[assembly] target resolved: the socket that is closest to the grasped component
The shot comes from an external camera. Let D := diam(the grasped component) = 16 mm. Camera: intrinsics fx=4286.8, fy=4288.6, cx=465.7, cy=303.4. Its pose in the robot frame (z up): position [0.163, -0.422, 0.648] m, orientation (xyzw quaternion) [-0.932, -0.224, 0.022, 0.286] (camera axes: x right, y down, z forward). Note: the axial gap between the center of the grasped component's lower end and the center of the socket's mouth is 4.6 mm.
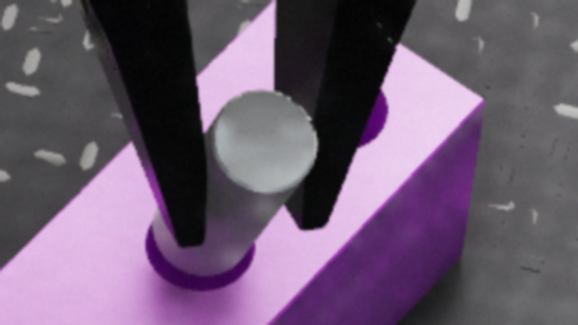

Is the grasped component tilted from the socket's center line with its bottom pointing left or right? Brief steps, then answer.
Bottom at [201, 228]
30 mm back along its center line: [239, 175]
If it were straight, that would be at [208, 118]
The difference has a component of 34.3 px right
At about 6.55 px/mm, that's 34.3 / 6.55 = 5.2 mm
Its upper end leans asin(5.2 / 30) = 10° that way, so its bottom points left
Answer: left
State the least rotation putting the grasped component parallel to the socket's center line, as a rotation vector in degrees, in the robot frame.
[-12, -16, 0]
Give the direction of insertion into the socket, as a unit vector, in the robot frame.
[0.00, 0.00, -1.00]
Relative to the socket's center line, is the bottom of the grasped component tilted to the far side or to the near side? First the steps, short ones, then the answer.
Bottom at [201, 228]
30 mm back along its center line: [239, 175]
If it were straight, that would be at [208, 118]
The difference has a component of 47.8 px to the near side
At about 5.36 px/mm, that's 47.8 / 5.36 = 8.9 mm
Its upper end leans asin(8.9 / 30) = 17° that way, so its bottom points to the far side
Answer: far side
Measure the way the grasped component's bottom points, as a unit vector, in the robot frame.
[-0.28, 0.20, -0.94]
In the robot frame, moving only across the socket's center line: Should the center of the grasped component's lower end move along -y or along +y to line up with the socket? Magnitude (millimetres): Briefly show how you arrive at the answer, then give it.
Move right ≈ -0.1 mm, along [0.91, 0.41, 0.00]
Move to the far side ≈ -0.2 mm, along [-0.41, 0.91, 0.00]
y: -0.1 × 0.41 + -0.2 × 0.91 = -0.2 mm
Answer: -y, 0.2 mm
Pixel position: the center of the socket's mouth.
[200, 244]
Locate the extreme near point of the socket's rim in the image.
[197, 290]
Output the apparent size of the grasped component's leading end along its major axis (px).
101 px
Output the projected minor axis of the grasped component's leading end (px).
95 px
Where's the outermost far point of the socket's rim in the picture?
[203, 199]
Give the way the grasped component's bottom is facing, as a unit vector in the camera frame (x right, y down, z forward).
[-0.25, 0.25, 0.94]
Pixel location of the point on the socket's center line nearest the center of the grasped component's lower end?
[201, 228]
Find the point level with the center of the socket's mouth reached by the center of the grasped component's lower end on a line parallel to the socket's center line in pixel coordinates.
[200, 244]
